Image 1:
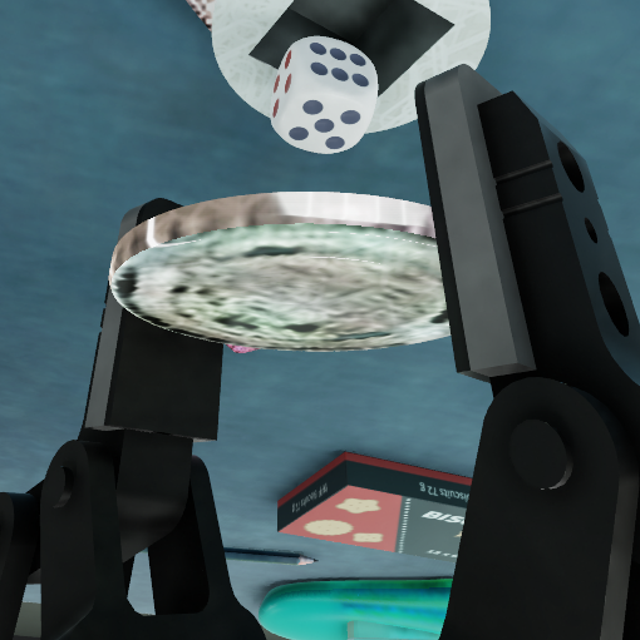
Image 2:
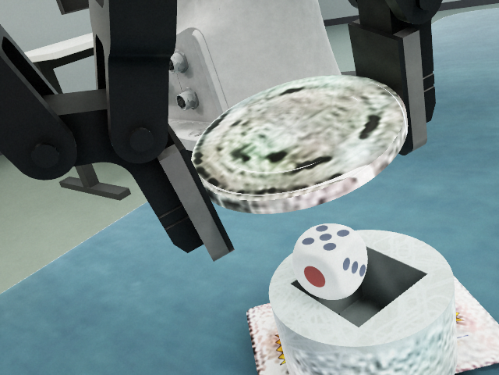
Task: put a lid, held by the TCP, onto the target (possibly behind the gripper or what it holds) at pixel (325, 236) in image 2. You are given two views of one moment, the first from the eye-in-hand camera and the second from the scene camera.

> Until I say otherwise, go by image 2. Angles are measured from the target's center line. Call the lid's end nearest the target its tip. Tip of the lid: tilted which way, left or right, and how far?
4° to the right
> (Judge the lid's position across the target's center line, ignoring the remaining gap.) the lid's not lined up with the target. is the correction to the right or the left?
to the right
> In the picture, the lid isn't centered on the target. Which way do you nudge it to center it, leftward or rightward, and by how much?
Rightward, 3.3 mm
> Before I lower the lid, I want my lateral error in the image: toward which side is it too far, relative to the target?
The left.
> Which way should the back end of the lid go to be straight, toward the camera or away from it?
Away from the camera, by 12°.
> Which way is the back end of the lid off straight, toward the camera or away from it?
Toward the camera, by 12°.
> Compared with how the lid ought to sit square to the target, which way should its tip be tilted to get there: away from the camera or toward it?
Toward it
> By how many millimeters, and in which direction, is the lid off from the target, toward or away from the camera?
1.3 mm away from the camera
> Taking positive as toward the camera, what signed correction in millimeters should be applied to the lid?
+1.3 mm
